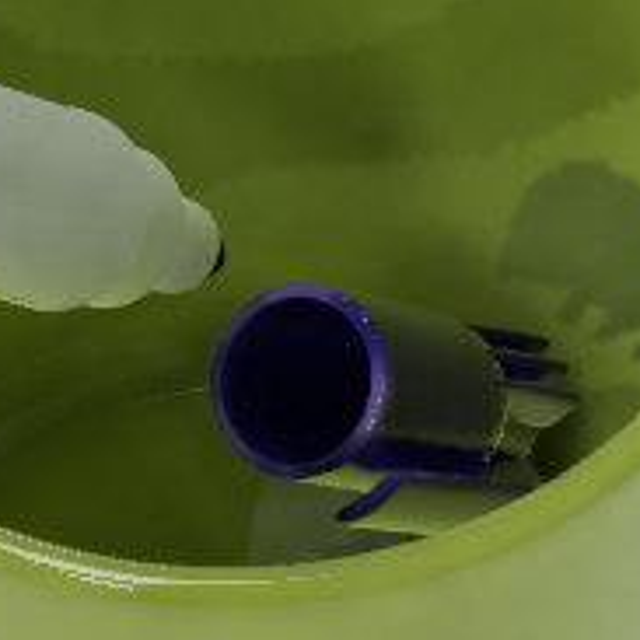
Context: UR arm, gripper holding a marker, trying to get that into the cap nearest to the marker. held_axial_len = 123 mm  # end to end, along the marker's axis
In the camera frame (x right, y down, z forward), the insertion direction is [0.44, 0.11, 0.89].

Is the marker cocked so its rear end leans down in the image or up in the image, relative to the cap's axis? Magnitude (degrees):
up, 2 degrees
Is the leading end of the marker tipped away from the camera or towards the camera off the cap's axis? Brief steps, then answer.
If it were straight, the marker would be seen about 27° from end-on
It's seen about 25° from end-on
Its rear end leans 27 - 25 = 2° towards the camera, so its leading end points away from the camera
Answer: away
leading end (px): (216, 258)
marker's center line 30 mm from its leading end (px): (49, 206)
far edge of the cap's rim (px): (222, 364)
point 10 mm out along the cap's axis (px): (239, 369)
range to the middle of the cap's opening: 67.0 cm
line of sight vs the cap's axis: 27 degrees
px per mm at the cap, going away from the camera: 11.4
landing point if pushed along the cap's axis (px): (319, 281)
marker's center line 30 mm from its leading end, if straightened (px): (33, 218)
